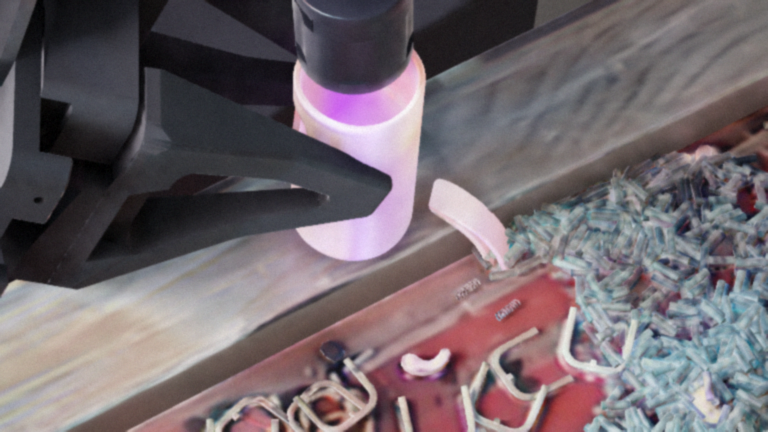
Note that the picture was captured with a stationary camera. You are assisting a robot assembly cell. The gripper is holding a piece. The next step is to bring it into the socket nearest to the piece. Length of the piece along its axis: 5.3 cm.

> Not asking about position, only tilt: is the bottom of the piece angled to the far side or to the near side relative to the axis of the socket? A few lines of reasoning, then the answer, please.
Bottom at (354, 47)
10 mm back along its center line: (353, 23)
If it were straight, that would be at (356, 21)
The difference has a component of 1.8 px to the near side
At about 3.48 px/mm, that's 1.8 / 3.48 = 0.5 mm
Its top leans asin(0.5 / 10) = 3° that way, so its bottom points to the far side
So: far side
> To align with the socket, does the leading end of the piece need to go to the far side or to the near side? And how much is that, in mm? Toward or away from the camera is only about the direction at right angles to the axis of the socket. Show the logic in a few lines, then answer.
Bottom at (354, 47), socket at (359, 76)
Gap along the axis ≈ 8.4 mm
Pushed straight in, it lands at (353, 68)
Its miss has a component of 7.3 px to the far side
Scale that way ≈ 3.43 px/mm
Offset = 7.3 / 3.43 = 2.1 mm
So: near side, 2.1 mm
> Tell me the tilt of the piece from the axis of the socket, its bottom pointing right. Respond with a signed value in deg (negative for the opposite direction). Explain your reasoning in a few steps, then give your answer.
Bottom at (354, 47)
10 mm back along its center line: (353, 23)
If it were straight, that would be at (356, 21)
The difference has a component of 2.3 px left
At about 4.36 px/mm, that's 2.3 / 4.36 = 0.5 mm
Its top leans asin(0.5 / 10) = 3° that way, so its bottom points right
So: +3
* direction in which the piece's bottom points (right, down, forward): [0.01, 0.50, 0.87]
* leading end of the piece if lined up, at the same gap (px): (360, 55)
